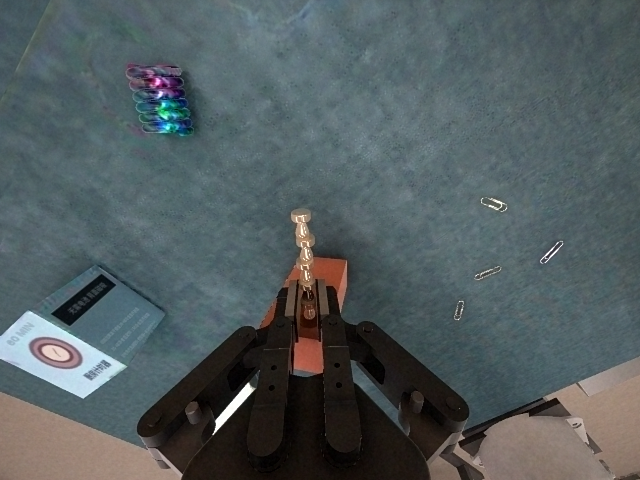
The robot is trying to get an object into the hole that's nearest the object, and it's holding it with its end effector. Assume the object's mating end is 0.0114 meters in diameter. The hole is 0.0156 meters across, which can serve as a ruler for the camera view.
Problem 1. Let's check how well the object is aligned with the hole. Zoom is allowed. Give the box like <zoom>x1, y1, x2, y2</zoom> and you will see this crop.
<zoom>240, 260, 340, 360</zoom>
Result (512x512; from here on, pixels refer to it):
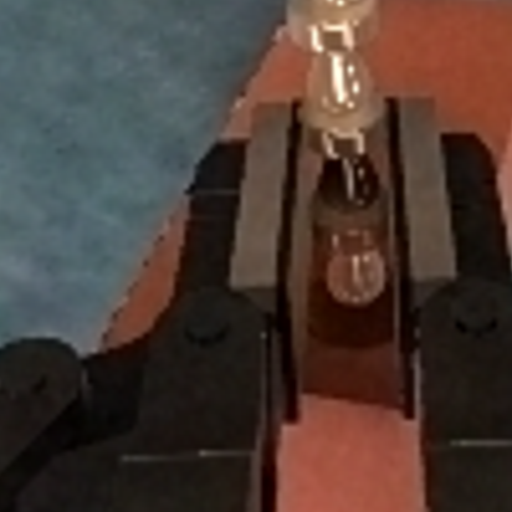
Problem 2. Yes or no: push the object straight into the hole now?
No. Shift the object 3 mm toward the viewer. Then guide it straight in.
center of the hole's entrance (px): (360, 305)
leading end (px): (357, 289)
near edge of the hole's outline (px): (363, 347)
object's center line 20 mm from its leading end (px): (348, 181)
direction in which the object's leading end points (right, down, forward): [0.04, 0.88, 0.48]
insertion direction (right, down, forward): [0.04, 0.89, 0.46]
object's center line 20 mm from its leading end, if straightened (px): (349, 178)
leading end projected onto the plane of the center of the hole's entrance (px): (357, 291)
